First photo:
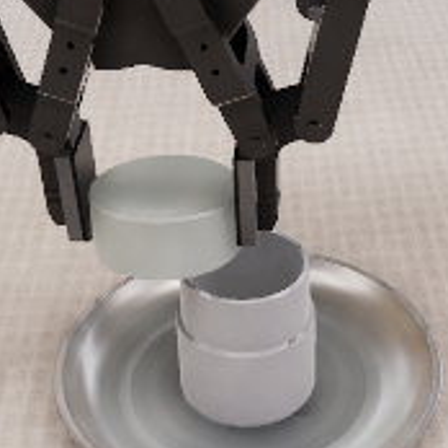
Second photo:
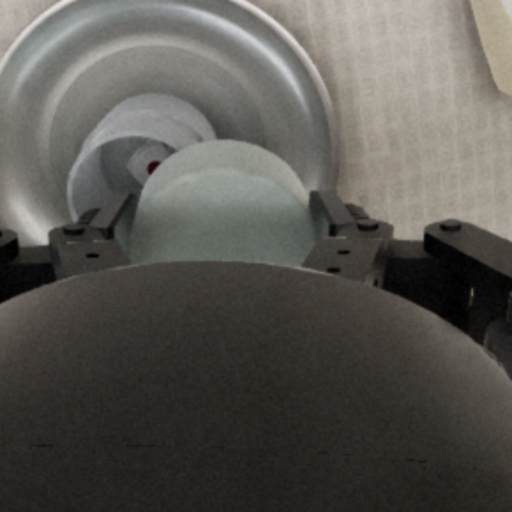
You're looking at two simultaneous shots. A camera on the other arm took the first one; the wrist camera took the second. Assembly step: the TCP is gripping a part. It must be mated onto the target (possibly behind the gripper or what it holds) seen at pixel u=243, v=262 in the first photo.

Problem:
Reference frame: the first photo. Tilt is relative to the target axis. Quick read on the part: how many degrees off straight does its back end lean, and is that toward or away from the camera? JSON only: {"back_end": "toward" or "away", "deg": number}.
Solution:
{"back_end": "away", "deg": 6}
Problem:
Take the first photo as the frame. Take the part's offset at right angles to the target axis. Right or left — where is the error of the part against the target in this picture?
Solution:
Left
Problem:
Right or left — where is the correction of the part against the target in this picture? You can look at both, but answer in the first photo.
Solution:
Right
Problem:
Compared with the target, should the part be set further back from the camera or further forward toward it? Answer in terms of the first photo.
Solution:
Further forward
